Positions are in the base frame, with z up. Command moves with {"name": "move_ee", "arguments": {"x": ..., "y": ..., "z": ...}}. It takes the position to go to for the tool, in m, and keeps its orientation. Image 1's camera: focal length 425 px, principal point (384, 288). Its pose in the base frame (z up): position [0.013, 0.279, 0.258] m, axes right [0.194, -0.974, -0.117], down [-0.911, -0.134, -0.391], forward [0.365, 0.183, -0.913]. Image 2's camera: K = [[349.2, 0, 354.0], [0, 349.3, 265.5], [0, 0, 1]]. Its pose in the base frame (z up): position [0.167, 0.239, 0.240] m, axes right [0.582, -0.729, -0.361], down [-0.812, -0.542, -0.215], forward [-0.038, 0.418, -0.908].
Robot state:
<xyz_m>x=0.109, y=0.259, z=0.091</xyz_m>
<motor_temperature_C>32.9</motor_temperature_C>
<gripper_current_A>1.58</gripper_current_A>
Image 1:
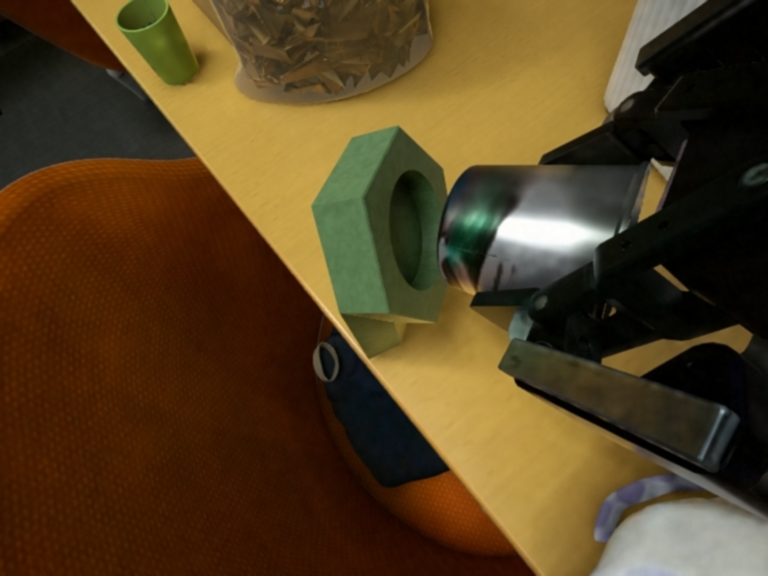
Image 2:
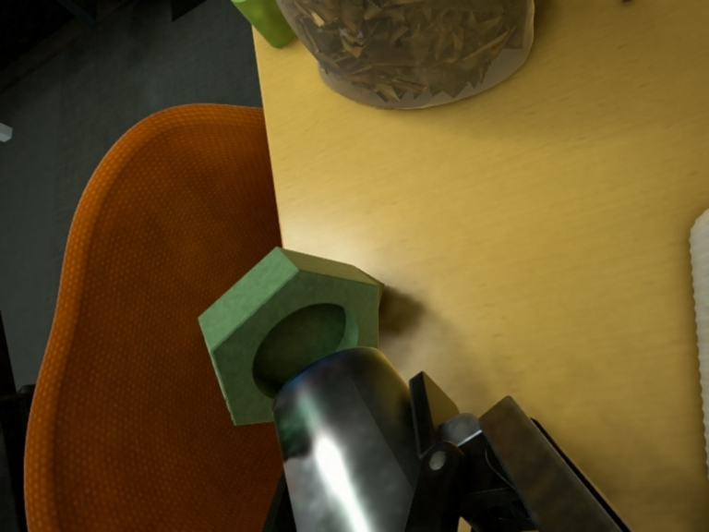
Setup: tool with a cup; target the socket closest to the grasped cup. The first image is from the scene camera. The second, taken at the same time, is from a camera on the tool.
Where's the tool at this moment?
x=0.109, y=0.259, z=0.091

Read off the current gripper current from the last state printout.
1.58 A

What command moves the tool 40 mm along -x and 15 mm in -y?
{"name": "move_ee", "arguments": {"x": 0.069, "y": 0.244, "z": 0.091}}
